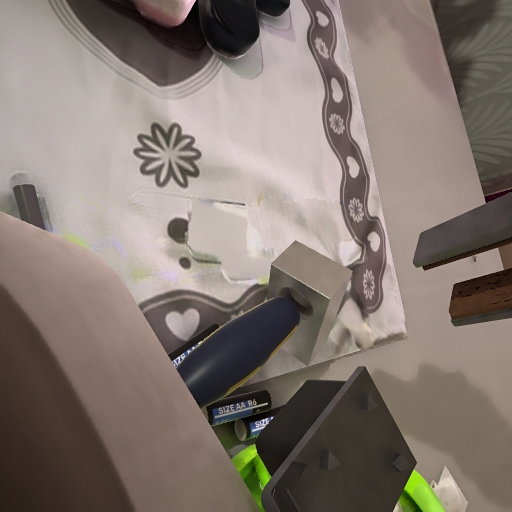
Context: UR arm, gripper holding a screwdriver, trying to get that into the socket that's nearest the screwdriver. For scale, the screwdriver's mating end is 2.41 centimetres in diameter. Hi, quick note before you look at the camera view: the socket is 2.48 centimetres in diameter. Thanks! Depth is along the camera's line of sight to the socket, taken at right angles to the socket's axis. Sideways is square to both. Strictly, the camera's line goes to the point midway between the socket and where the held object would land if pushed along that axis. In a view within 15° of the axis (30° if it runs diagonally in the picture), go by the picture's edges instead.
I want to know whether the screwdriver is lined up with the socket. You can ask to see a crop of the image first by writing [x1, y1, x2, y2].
[120, 230, 330, 440]
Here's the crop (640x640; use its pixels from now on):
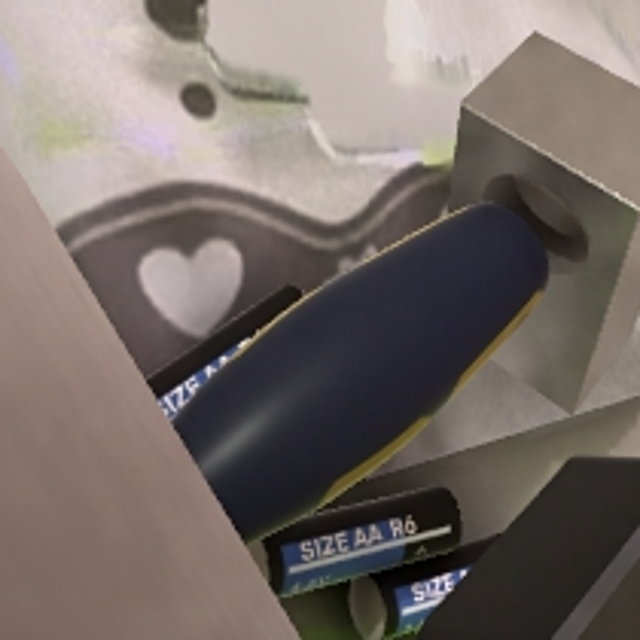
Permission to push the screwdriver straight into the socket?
Not yet. Tilt the screwdriver's rear end 9° right, pivoting on its leading end. Shift the screwdriver 5 mm to the far side. Then slide it straight in.
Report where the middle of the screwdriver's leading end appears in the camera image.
(513, 244)
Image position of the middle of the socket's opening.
(534, 225)
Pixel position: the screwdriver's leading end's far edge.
(494, 265)
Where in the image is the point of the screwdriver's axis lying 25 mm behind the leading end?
(421, 316)
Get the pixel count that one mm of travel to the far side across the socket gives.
2.8
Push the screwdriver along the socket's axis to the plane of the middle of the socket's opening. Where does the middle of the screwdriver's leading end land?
(541, 213)
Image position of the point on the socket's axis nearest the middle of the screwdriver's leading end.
(507, 255)
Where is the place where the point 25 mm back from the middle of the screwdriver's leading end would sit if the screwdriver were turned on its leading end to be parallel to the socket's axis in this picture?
(435, 333)
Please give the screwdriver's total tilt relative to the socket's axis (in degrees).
9
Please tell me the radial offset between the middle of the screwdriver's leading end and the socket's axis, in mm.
5
